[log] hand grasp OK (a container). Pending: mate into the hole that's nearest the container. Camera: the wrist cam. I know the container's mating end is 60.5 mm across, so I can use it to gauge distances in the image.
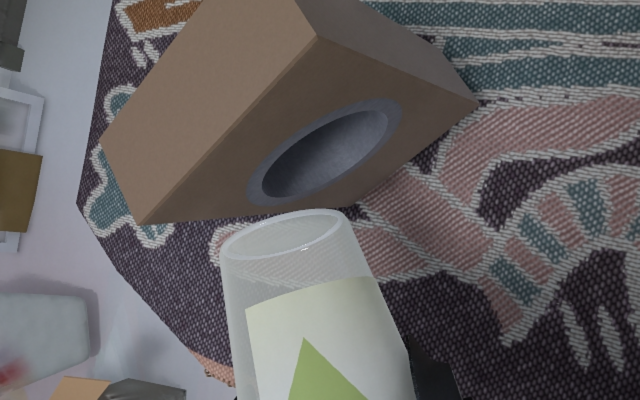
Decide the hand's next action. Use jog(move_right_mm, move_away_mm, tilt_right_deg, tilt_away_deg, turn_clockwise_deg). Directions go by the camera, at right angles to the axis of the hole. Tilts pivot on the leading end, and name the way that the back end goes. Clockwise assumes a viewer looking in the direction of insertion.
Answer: jog(32.7, -3.8, 11, 3, 0)
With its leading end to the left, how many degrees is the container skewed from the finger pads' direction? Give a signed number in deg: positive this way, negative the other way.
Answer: +1
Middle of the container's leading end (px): [281, 233]
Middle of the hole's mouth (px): [326, 157]
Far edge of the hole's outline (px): [333, 178]
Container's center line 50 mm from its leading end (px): [316, 350]
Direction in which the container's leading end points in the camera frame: [-0.30, -0.89, 0.34]
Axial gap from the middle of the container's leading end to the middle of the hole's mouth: 0.0182 m
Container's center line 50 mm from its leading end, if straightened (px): [339, 340]
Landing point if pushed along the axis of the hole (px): [261, 197]
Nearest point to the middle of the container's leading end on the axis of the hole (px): [347, 192]
